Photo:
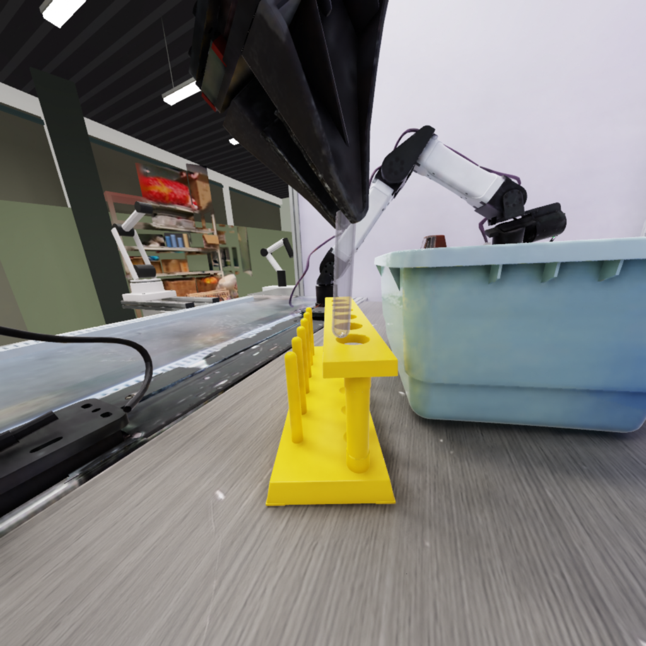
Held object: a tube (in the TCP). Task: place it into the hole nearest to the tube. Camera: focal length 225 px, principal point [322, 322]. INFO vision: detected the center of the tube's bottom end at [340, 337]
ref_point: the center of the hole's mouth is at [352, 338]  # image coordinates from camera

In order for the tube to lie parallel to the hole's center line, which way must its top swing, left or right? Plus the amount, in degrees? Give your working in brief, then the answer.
Bottom at [340, 337]
50 mm back along its center line: [344, 257]
If it were straight, that would be at [338, 256]
The difference has a component of 5.8 px right
At about 1.69 px/mm, that's 5.8 / 1.69 = 3.4 mm
Its top leans asin(3.4 / 50) = 4° that way, so its bottom points left
=> left, 4 deg
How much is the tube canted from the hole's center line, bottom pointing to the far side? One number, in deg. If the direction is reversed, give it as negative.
-6
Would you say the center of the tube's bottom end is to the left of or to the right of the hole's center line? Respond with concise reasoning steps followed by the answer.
Bottom at [340, 337], hole at [352, 338]
Gap along the axis ≈ 2.2 mm
Pushed straight in, it lands at [340, 341]
Its miss has a component of 12.3 px left
Scale that way ≈ 1.55 px/mm
Offset = 12.3 / 1.55 = 7.9 mm
=> left
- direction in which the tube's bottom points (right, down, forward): [-0.04, 0.99, 0.16]
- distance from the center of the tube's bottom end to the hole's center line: 8.8 mm
